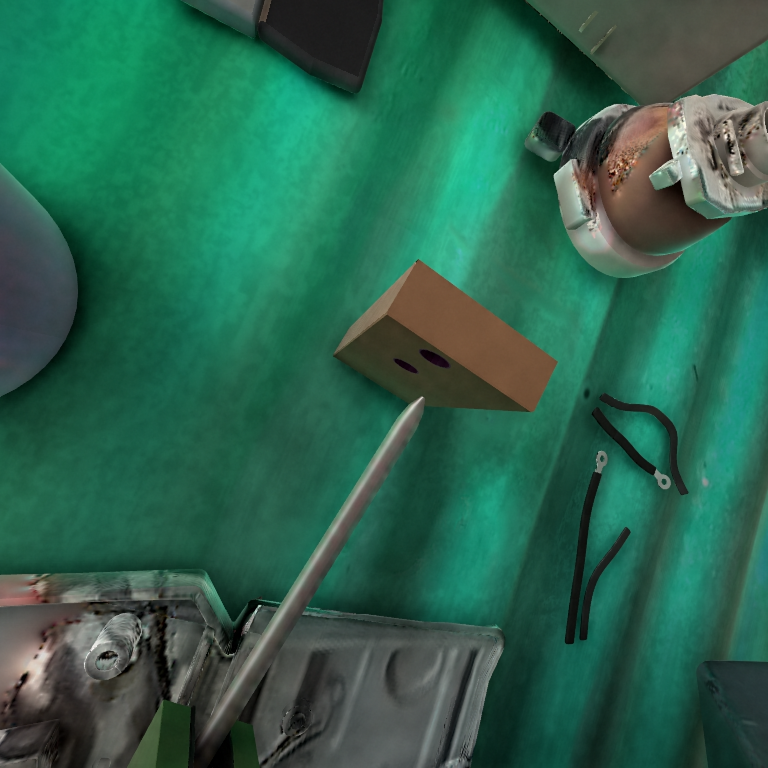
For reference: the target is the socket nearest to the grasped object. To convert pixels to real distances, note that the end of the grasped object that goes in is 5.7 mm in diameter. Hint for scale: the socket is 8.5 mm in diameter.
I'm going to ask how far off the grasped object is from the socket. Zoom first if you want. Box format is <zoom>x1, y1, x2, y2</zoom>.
<zoom>380, 300, 560, 480</zoom>
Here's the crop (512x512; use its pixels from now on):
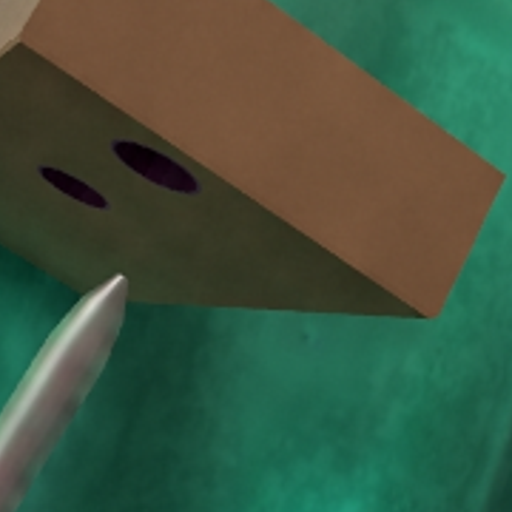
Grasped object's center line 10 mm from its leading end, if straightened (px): (70, 373)
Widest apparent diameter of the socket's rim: 93 px
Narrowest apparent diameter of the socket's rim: 28 px
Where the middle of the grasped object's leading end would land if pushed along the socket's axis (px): (175, 180)
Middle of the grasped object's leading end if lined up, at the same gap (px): (101, 263)

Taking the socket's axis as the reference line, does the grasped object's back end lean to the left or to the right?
Left

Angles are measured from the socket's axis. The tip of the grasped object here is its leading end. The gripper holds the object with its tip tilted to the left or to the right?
The tip is tilted to the right.
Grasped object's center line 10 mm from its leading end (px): (64, 370)
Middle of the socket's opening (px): (155, 167)
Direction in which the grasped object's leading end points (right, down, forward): [0.54, -0.84, 0.08]
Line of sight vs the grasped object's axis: 84°
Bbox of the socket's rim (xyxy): [114, 142, 196, 192]

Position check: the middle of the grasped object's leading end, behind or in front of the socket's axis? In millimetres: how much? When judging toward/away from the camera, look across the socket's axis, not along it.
Behind, 0.6 mm

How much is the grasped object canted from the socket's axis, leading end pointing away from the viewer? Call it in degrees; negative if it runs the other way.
-5

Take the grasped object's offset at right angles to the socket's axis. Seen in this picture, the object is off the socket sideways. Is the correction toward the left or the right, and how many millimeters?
Toward the left, 2.3 mm

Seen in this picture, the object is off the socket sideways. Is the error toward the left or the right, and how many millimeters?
Toward the right, 2.3 mm
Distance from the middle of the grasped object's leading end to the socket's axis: 2.4 mm
